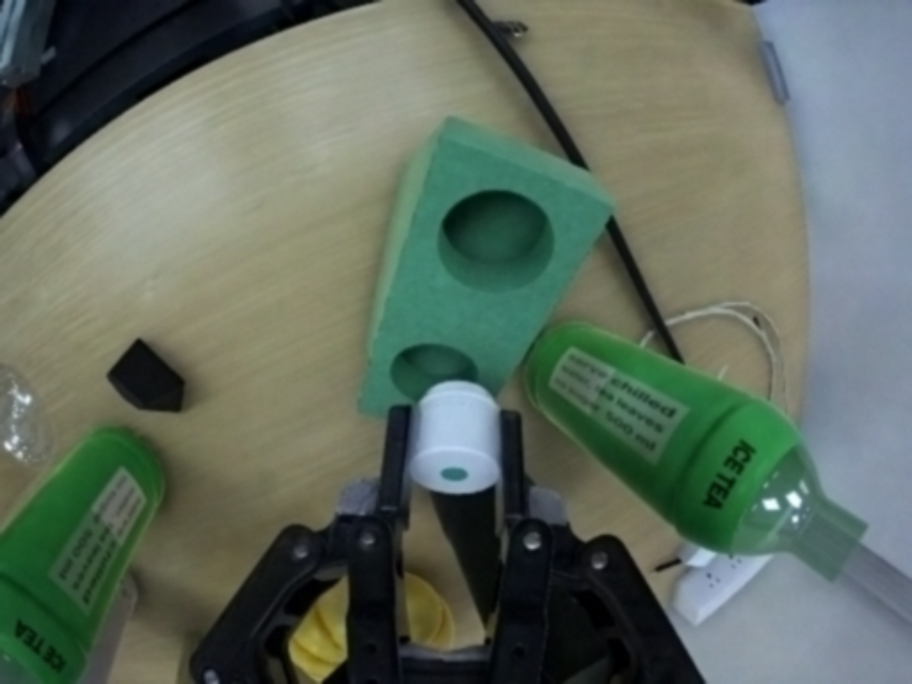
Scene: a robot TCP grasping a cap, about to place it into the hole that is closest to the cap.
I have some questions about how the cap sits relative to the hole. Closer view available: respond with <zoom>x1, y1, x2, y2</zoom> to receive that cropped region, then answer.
<zoom>310, 260, 570, 520</zoom>
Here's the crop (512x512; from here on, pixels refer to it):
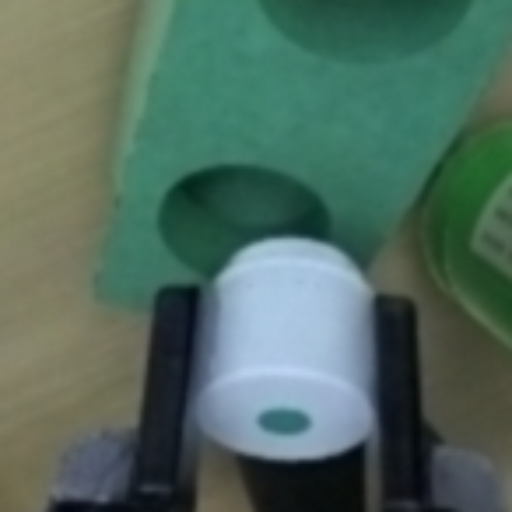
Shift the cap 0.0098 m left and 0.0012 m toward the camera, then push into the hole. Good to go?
Yes. It's already straight, so go ahead.
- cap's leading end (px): (292, 284)
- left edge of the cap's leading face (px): (222, 278)
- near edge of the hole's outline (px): (248, 164)
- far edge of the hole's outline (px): (241, 285)
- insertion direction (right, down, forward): [0.05, -0.67, 0.74]
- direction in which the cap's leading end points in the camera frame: [0.05, -0.66, 0.75]
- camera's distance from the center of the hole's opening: 14.9 cm
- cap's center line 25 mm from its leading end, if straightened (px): (285, 402)
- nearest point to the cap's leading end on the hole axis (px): (239, 275)
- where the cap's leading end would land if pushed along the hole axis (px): (295, 238)
